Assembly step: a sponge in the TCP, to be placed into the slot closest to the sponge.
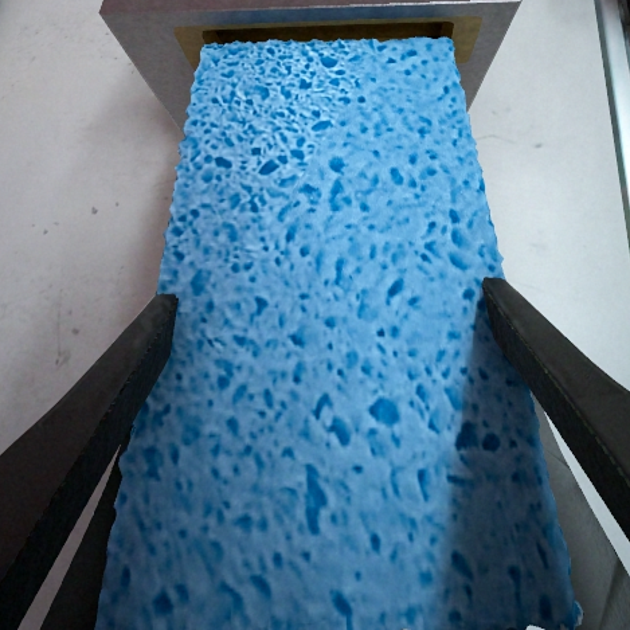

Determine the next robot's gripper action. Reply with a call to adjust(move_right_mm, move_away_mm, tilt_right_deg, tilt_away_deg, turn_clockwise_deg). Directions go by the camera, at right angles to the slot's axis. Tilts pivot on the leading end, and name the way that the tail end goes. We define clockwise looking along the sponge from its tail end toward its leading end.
adjust(0.4, 0.0, 0, -1, -1)

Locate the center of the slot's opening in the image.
(329, 46)

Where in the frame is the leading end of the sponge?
(328, 53)

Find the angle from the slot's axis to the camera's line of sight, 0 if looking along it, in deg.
49°

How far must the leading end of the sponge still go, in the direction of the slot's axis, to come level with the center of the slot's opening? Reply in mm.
3.0 mm

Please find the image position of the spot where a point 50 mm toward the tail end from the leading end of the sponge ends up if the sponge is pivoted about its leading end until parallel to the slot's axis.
(331, 205)

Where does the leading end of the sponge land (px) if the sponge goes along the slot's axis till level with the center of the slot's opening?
(327, 46)

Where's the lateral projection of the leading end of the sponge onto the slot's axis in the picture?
(329, 53)
